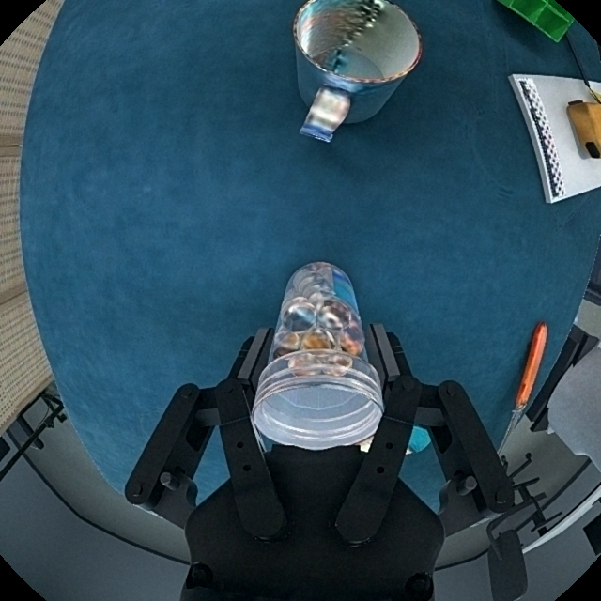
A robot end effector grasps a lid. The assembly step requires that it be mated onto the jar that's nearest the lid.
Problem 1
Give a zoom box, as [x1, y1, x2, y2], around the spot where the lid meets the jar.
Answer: [230, 280, 430, 480]
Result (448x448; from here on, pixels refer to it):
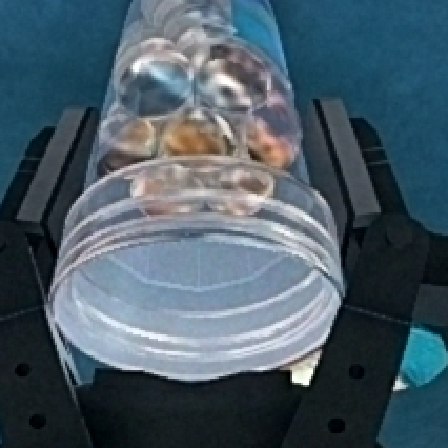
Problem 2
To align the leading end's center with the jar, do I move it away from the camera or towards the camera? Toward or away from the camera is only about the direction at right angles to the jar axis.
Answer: Towards
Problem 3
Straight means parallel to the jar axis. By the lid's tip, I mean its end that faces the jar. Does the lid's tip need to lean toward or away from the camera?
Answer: It needs to lean away from the camera.
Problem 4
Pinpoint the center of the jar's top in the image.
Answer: [197, 208]
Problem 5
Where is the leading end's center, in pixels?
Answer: [200, 247]
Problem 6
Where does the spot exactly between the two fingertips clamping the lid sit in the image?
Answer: [203, 135]
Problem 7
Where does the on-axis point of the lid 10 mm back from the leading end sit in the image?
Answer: [199, 288]
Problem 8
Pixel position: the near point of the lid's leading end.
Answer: [197, 152]
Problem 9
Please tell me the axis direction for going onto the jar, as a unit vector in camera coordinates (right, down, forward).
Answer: [0.04, -0.36, 0.93]
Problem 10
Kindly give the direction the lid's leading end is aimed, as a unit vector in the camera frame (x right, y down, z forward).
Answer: [0.05, -0.58, 0.81]
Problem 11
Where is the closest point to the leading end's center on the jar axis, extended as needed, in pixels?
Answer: [197, 229]
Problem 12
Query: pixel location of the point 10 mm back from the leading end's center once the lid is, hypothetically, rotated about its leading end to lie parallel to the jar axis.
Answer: [201, 280]
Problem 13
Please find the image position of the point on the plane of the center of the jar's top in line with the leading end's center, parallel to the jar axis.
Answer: [199, 225]
